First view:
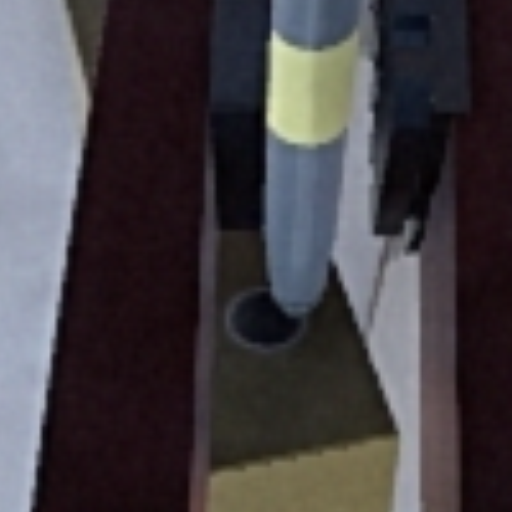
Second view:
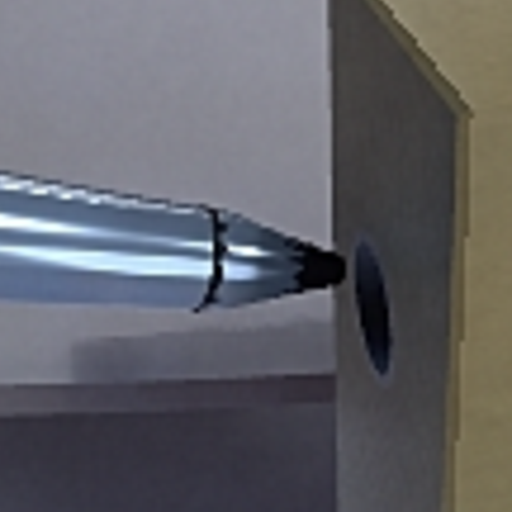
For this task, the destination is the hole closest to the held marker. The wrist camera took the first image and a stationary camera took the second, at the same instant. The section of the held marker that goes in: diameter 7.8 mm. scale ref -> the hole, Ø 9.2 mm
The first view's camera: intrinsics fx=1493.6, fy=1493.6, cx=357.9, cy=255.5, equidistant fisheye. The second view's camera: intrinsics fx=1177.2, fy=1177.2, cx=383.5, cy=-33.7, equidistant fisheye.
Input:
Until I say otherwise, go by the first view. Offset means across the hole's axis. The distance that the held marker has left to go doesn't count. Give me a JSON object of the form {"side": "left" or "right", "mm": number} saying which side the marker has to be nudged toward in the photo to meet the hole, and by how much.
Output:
{"side": "left", "mm": 3.8}
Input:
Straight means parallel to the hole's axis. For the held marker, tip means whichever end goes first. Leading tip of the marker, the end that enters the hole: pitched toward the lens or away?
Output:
Away
